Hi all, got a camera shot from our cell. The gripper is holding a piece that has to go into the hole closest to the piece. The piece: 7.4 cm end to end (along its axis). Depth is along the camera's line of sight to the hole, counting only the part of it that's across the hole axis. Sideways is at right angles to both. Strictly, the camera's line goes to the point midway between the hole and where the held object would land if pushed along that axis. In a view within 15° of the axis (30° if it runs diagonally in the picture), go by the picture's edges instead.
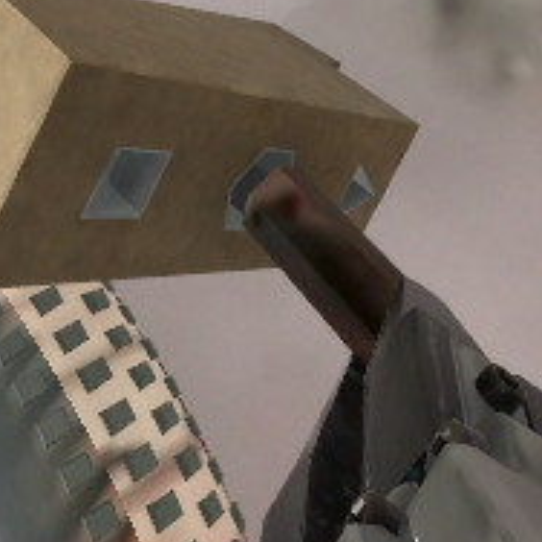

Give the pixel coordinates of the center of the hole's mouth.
(260, 189)
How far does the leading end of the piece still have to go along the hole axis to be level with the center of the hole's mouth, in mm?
2.6 mm
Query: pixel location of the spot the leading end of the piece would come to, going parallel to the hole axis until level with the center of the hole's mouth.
(261, 187)
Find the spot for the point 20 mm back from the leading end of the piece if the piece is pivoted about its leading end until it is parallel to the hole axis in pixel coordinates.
(345, 260)
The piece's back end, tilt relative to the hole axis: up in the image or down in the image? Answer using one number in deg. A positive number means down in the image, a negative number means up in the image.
+3.8
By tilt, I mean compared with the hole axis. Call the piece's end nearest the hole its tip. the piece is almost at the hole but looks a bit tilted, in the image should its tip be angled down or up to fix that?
its tip should be angled down.
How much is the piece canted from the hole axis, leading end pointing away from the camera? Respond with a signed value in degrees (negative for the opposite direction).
-3.7
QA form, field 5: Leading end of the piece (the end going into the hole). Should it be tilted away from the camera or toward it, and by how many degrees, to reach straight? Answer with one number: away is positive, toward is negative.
3.7°
